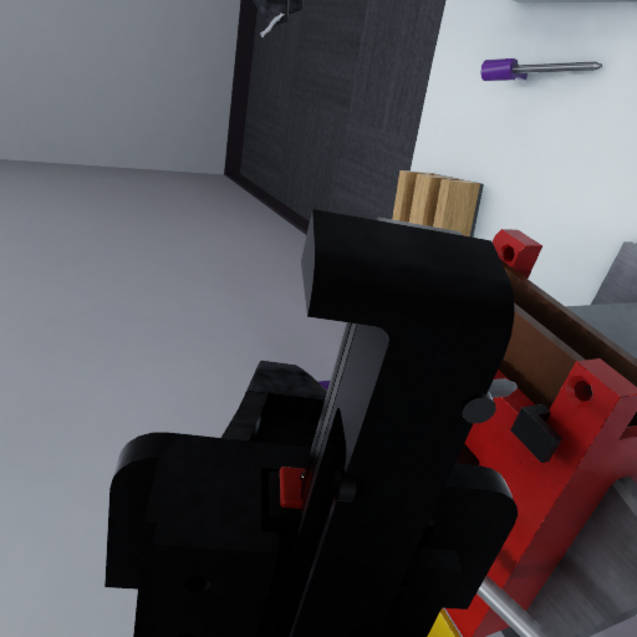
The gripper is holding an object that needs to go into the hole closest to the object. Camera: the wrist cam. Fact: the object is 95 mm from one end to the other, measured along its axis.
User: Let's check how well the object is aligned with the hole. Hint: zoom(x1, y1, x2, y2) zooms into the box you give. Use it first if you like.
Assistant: zoom(467, 270, 637, 440)
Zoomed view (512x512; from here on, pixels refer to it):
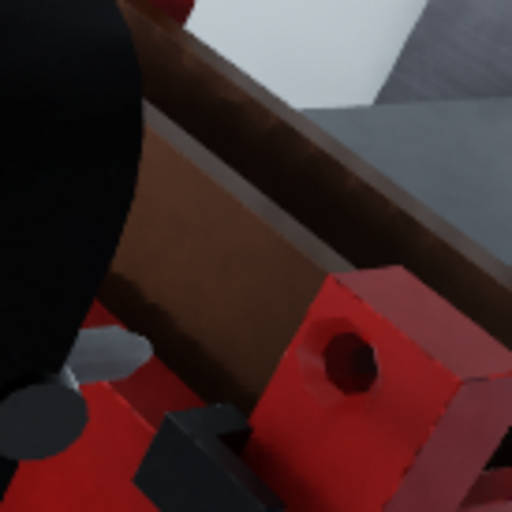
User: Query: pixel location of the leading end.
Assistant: (146, 348)
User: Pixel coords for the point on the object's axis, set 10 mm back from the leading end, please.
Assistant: (80, 357)
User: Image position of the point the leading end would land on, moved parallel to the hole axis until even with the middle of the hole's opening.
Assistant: (314, 325)
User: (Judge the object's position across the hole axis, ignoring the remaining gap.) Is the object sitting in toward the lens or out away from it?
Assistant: out
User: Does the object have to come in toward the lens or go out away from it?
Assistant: in
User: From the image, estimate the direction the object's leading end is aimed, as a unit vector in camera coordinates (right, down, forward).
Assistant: [0.89, -0.04, 0.45]
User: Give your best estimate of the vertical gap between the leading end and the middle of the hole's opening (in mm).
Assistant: 28.2 mm
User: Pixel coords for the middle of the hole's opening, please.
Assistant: (338, 365)
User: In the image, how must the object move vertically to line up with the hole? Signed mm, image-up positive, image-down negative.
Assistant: -5.2 mm
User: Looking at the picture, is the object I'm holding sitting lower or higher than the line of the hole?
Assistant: higher
